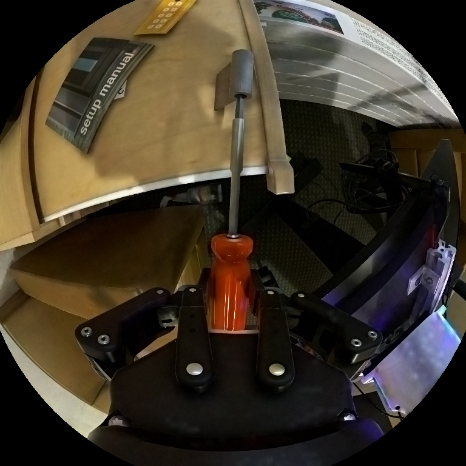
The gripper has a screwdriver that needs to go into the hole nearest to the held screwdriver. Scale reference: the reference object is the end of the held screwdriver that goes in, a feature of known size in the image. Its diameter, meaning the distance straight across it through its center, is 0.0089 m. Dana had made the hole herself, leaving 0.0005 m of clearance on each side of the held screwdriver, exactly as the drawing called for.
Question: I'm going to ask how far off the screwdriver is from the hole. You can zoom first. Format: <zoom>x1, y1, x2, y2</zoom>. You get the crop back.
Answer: <zoom>200, 50, 300, 150</zoom>
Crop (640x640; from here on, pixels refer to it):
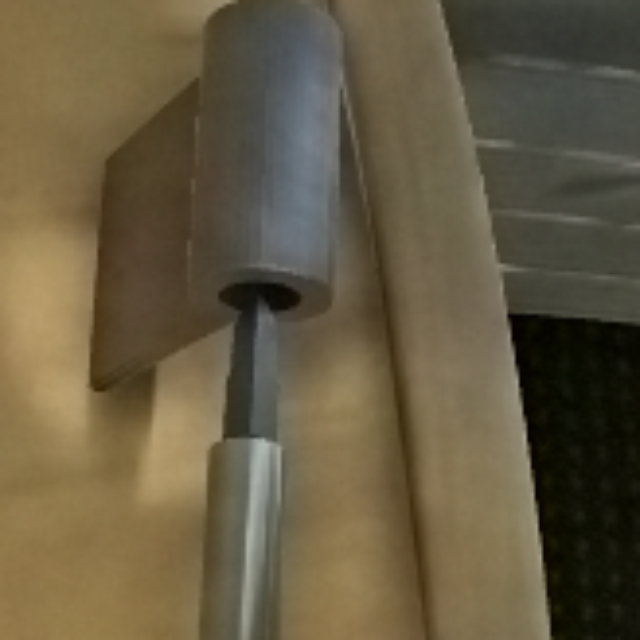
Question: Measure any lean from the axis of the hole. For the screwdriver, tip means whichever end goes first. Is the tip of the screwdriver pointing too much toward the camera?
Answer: No
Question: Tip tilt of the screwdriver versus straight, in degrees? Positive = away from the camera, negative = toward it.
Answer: +8°
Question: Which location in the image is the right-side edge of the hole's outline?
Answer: (302, 299)
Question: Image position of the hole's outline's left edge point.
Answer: (218, 295)
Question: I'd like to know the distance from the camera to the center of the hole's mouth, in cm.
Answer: 14.6 cm
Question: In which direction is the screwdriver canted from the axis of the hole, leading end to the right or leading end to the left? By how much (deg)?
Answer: 0°
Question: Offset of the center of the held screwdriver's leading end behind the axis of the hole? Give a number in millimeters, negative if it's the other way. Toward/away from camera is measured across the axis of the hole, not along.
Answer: -3
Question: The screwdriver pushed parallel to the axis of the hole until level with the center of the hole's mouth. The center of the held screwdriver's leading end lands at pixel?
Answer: (257, 287)
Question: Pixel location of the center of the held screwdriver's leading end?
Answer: (256, 299)
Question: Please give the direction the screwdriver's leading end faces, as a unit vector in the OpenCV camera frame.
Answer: [0.05, -0.98, -0.21]
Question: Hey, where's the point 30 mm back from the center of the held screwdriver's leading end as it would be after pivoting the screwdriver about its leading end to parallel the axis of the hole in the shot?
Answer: (246, 530)
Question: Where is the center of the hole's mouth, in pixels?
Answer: (260, 297)
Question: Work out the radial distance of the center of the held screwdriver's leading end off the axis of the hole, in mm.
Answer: 3 mm
